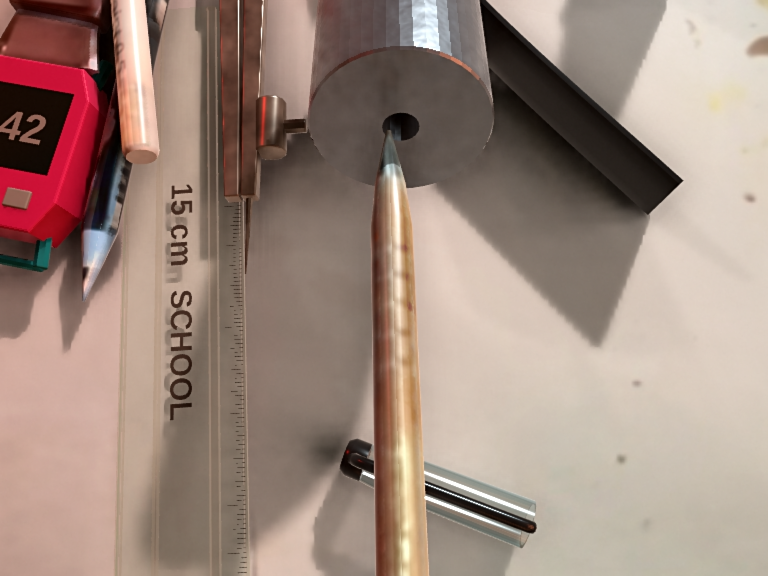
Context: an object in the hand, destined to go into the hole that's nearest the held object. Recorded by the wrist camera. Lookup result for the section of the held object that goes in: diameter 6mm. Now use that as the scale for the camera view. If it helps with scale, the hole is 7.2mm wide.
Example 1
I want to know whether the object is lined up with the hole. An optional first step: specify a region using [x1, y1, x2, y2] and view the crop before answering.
[280, 70, 480, 270]
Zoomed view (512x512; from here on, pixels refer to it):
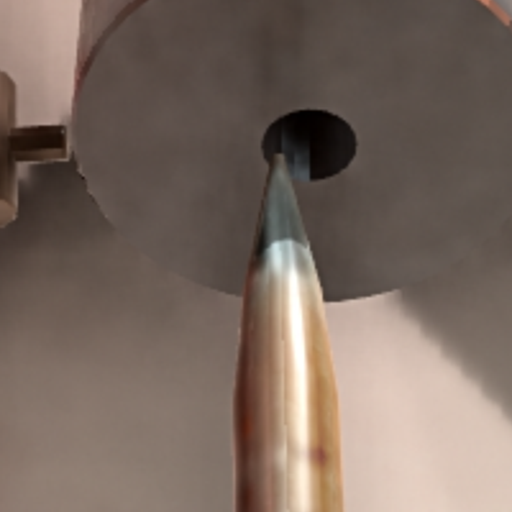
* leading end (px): (277, 157)
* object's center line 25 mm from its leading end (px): (285, 446)
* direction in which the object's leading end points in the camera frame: [-0.02, -0.89, 0.45]
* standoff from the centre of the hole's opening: 2.0 mm
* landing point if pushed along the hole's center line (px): (277, 139)
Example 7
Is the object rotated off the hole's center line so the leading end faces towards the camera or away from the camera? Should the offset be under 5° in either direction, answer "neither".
towards
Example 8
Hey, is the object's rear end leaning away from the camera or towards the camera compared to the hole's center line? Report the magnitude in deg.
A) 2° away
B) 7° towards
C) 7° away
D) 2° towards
C
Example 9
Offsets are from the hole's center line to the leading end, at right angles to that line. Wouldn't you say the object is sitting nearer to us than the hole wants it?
Yes
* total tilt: 7°
